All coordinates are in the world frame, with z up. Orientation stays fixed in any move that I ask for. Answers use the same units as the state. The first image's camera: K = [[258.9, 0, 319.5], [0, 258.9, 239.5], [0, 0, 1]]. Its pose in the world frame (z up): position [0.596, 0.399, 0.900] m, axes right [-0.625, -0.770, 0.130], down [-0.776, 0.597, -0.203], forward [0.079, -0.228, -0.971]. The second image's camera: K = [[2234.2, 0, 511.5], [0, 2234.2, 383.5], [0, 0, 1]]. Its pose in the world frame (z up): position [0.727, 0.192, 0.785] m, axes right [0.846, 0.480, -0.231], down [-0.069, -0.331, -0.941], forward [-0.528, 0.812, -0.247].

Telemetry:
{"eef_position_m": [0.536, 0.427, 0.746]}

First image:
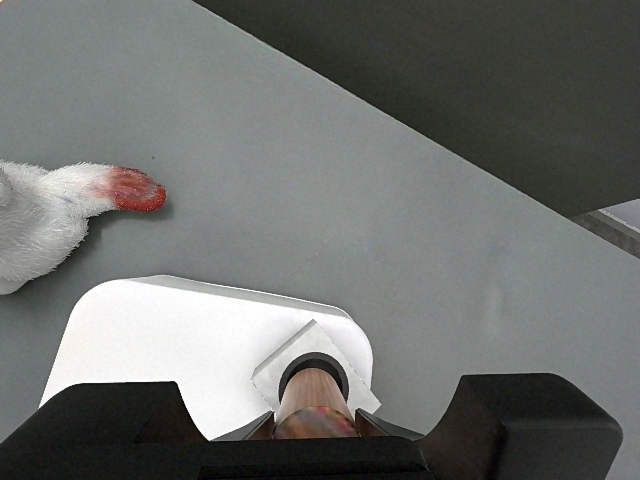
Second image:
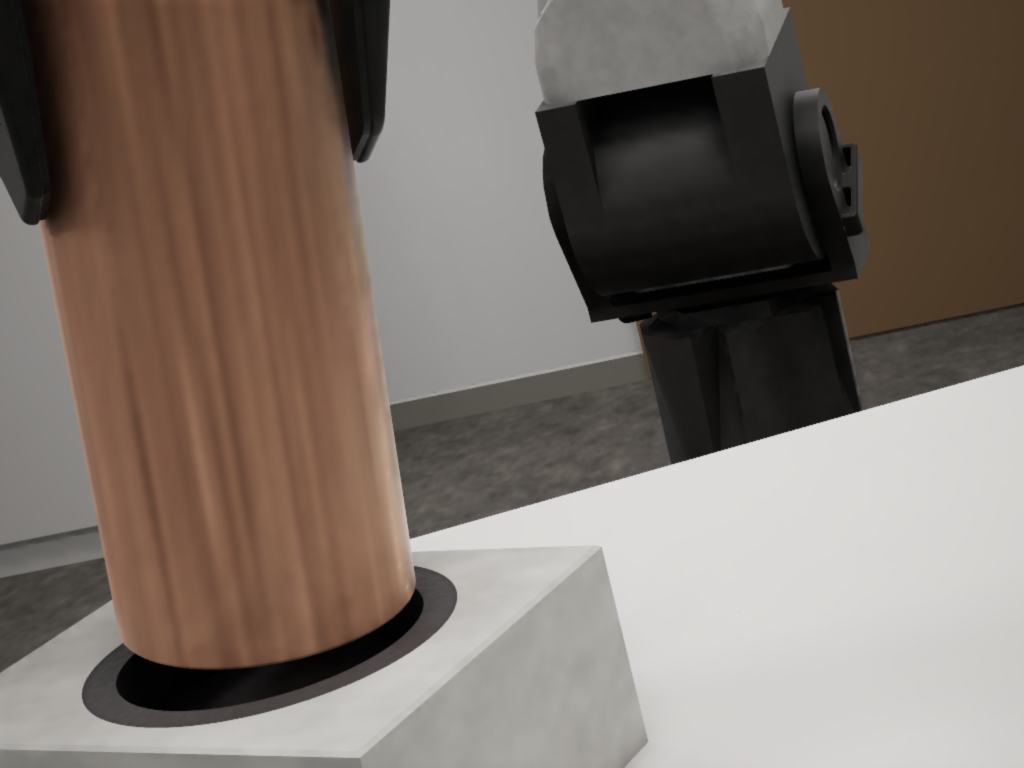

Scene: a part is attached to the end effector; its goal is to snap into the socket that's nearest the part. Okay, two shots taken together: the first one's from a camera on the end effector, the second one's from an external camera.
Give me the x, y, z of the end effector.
[0.536, 0.427, 0.746]

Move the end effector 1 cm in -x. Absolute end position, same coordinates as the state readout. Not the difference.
[0.526, 0.427, 0.746]

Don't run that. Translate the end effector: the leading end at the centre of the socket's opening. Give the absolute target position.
[0.539, 0.422, 0.743]
